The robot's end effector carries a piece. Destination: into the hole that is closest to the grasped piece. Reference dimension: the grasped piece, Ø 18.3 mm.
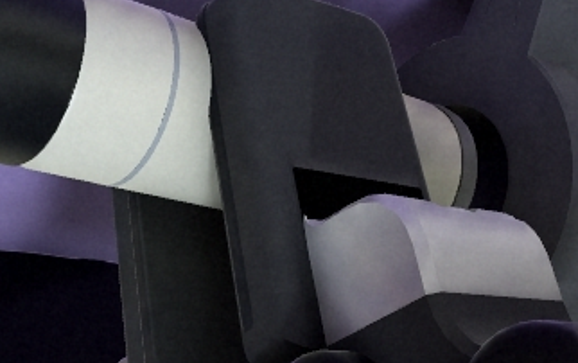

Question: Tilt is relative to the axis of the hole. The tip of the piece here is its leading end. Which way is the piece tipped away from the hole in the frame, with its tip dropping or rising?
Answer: dropping
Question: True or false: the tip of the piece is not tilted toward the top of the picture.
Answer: True
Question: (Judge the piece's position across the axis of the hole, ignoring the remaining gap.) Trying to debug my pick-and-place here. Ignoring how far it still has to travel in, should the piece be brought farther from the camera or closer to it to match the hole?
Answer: Farther
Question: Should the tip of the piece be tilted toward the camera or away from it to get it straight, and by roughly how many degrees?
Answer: Away from the camera, 3°
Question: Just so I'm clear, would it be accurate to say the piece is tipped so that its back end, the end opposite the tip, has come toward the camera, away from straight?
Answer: No
